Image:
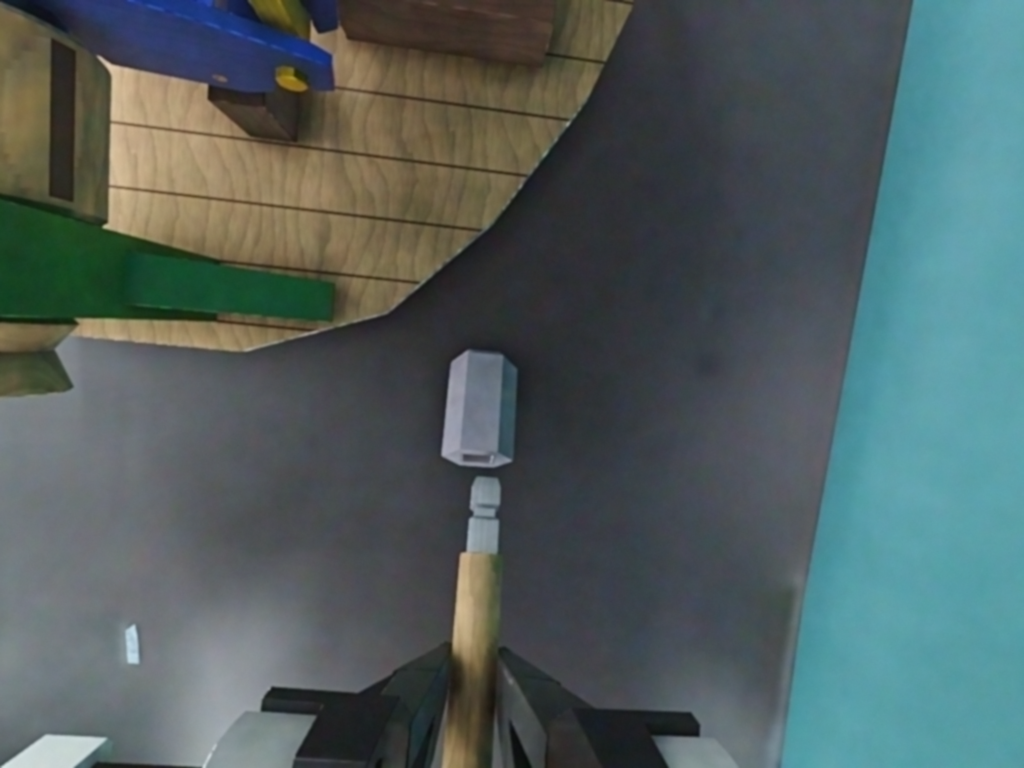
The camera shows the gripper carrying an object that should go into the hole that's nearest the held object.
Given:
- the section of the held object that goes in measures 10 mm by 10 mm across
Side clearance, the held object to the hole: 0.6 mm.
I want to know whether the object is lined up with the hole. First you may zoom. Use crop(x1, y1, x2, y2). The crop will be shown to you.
crop(400, 390, 590, 580)
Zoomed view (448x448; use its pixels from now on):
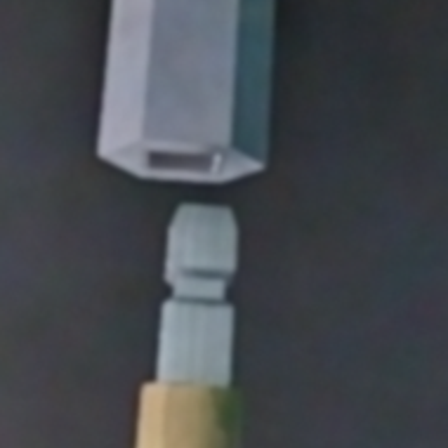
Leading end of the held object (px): [204, 211]
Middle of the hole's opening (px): [182, 162]
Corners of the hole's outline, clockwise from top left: [148, 150], [219, 155], [215, 172], [148, 168]
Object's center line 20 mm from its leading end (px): [195, 346]
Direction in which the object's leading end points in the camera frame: [0.04, -0.90, 0.44]
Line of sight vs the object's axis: 75°
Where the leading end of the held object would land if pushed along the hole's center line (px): [208, 148]

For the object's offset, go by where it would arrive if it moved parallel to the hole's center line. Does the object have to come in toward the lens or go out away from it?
out

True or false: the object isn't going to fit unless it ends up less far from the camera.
False

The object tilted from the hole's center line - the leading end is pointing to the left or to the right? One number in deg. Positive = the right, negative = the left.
0

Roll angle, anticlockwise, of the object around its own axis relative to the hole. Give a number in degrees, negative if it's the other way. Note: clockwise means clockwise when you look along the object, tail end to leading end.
0
